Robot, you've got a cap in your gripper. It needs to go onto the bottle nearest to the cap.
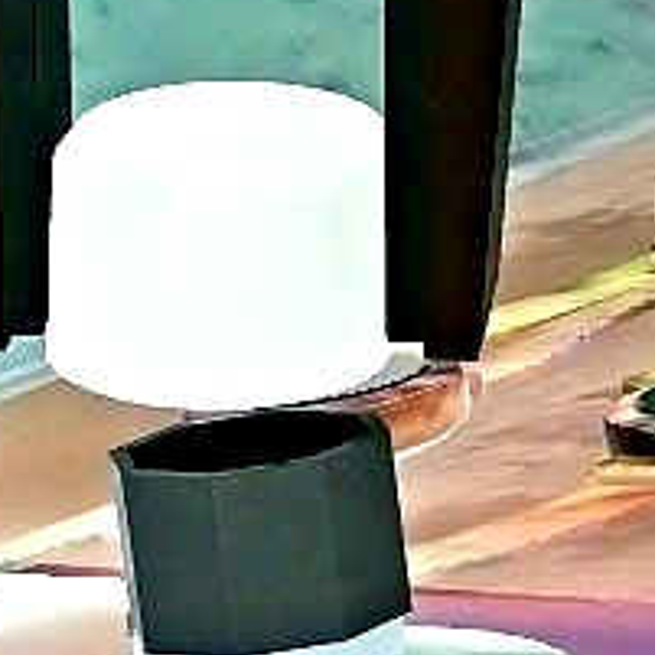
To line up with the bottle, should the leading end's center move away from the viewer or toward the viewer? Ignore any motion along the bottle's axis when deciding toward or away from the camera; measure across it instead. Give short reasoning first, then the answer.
Leading end at (218, 348), bottle at (246, 441)
Gap along the axis ≈ 7.0 mm
Pushed straight on, it lands at (229, 432)
Its miss has a component of 11.2 px away from the viewer
Scale that way ≈ 2.65 px/mm
Offset = 11.2 / 2.65 = 4.2 mm
Final answer: toward
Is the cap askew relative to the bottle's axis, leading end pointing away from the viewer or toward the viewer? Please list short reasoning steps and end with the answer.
If it were straight, the cap would be seen about 78° from end-on
It's seen about 70° from end-on
Its rear end leans 78 - 70 = 8° toward the viewer, so its leading end points away from the viewer
Final answer: away
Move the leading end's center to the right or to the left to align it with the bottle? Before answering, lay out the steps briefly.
Leading end at (218, 348), bottle at (246, 441)
Gap along the axis ≈ 7.0 mm
Pushed straight on, it lands at (229, 432)
Its miss has a component of 15.2 px to the left
Scale that way ≈ 12.4 px/mm
Offset = 15.2 / 12.4 = 1.2 mm
Final answer: right
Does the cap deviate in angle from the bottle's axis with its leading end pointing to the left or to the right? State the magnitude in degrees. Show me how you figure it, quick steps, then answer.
Leading end at (218, 348)
10 mm back along its center line: (218, 230)
If it were straight, that would be at (202, 227)
The difference has a component of 15.3 px to the right
At about 12.48 px/mm, that's 15.3 / 12.48 = 1.2 mm
Its rear end leans asin(1.2 / 10) = 7° that way, so its leading end points to the left
Final answer: left, 7 deg
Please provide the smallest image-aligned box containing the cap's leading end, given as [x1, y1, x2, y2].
[46, 289, 391, 409]
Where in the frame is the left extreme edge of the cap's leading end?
(44, 352)
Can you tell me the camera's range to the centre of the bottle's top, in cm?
54.9 cm
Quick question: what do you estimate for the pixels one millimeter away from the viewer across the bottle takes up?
2.7
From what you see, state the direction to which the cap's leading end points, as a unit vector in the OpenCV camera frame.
[0.03, 0.90, 0.44]
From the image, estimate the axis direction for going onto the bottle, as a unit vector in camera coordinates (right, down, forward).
[0.15, 0.95, 0.29]
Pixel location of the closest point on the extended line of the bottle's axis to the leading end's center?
(235, 356)
